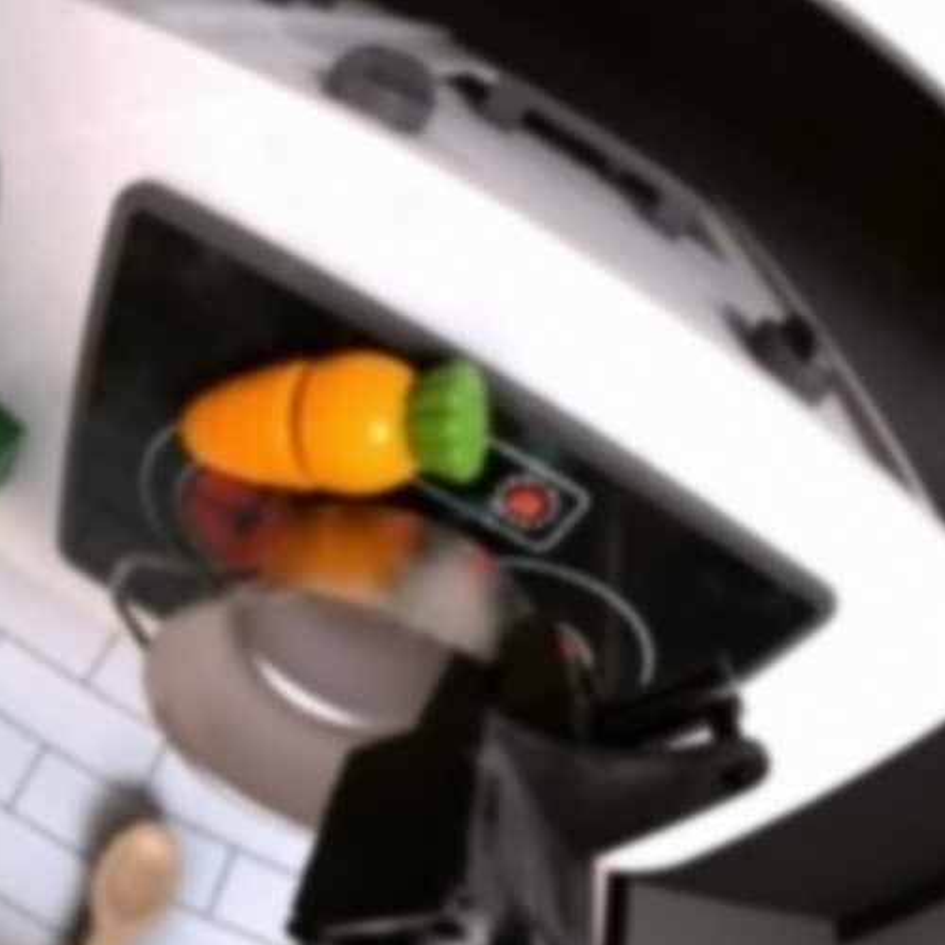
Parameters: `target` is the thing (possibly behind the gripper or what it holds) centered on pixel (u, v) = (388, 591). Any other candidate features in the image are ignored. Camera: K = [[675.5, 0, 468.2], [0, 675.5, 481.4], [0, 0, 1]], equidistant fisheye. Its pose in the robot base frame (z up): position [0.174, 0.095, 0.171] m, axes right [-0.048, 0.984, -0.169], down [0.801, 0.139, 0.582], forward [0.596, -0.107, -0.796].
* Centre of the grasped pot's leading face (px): (379, 630)
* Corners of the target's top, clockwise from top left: (131, 202), (823, 611), (546, 798), (66, 555)
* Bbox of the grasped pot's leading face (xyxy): [239, 503, 531, 724]
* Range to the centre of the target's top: 25.0 cm
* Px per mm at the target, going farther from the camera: 1.8
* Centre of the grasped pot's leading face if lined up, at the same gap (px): (369, 642)
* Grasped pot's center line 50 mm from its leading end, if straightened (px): (335, 755)
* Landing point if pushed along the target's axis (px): (398, 578)

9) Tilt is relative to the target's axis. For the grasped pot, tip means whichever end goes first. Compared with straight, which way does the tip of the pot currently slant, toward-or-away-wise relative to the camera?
Away from the camera

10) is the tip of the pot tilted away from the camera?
yes

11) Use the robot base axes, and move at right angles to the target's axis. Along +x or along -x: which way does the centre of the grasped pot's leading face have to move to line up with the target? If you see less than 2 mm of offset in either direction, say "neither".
+x

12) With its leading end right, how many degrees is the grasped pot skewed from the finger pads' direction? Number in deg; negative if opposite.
5

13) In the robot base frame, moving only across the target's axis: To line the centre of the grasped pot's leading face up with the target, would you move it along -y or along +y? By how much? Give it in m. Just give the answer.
-y, 0.004 m

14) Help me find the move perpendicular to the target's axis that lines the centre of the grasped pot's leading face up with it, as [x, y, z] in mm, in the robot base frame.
[7.7, -4.0, 0.0]

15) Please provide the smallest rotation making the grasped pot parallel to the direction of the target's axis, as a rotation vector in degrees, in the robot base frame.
[2, 5, 0]

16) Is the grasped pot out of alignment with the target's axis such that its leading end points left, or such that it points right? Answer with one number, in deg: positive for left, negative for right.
1

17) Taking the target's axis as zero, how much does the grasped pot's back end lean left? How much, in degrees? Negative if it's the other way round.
-1

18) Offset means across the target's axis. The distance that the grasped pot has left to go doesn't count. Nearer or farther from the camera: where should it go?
farther
